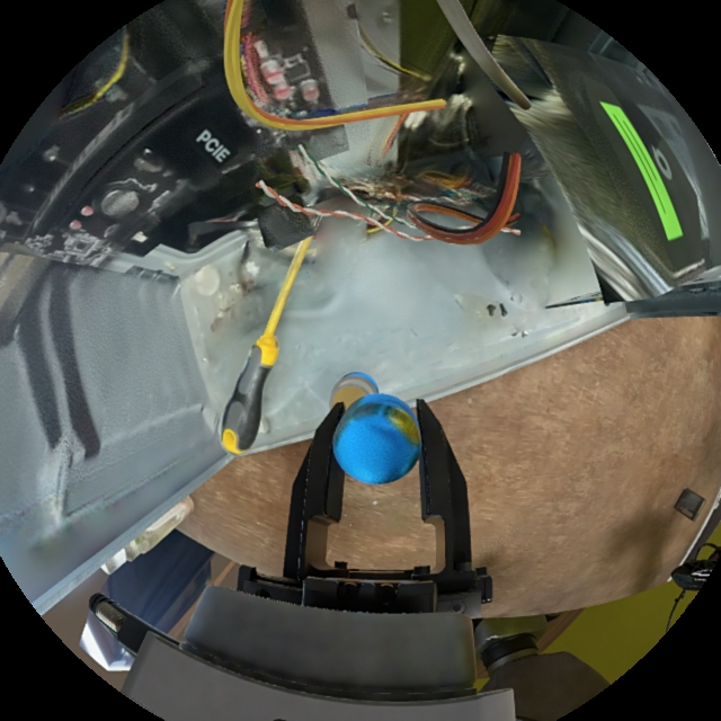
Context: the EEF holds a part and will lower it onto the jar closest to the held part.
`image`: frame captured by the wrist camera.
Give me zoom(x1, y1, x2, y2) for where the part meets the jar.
zoom(300, 310, 500, 510)
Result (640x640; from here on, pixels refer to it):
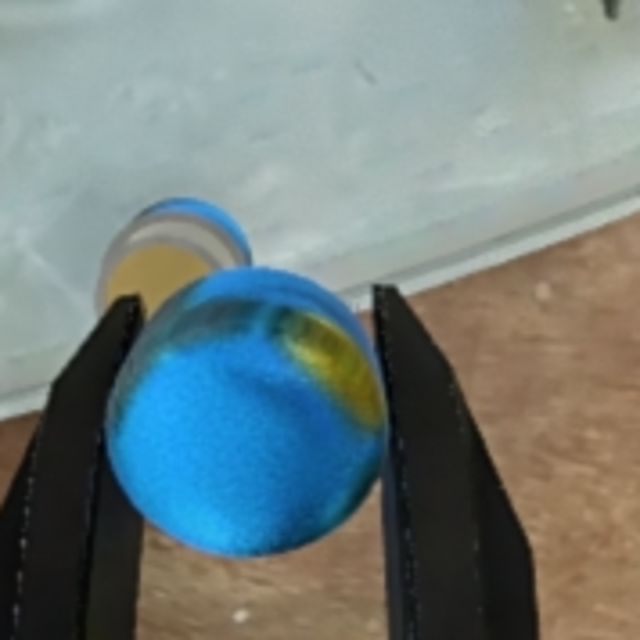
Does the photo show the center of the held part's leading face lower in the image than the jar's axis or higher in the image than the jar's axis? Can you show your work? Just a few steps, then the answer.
Leading end at [254, 384], jar at [163, 305]
Gap along the axis ≈ 50.5 mm
Pushed straight on, it lands at [261, 296]
Its miss has a component of 10.6 px up in the image
Scale that way ≈ 5.13 px/mm
Offset = 10.6 / 5.13 = 2.1 mm
Answer: higher
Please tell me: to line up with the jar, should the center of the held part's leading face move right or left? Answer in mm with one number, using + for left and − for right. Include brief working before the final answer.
Leading end at [254, 384], jar at [163, 305]
Gap along the axis ≈ 50.5 mm
Pushed straight on, it lands at [261, 296]
Its miss has a component of 97.8 px right
Scale that way ≈ 5.29 px/mm
Offset = 97.8 / 5.29 = 18.5 mm
Answer: 18.5
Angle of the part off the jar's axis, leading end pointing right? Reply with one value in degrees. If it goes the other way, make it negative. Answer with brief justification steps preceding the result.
Leading end at [254, 384]
10 mm back along its center line: [249, 415]
If it were straight, that would be at [252, 410]
The difference has a component of 2.2 px left
At about 8.14 px/mm, that's 2.2 / 8.14 = 0.3 mm
Its rear end leans asin(0.3 / 10) = 2° that way, so its leading end points right
Answer: 2
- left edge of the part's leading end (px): [131, 379]
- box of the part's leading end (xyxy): [131, 265, 378, 491]
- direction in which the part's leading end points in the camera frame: [0.12, -0.15, 0.98]
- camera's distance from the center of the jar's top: 17.2 cm
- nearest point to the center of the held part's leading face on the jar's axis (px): [117, 394]
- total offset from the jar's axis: 18.6 mm
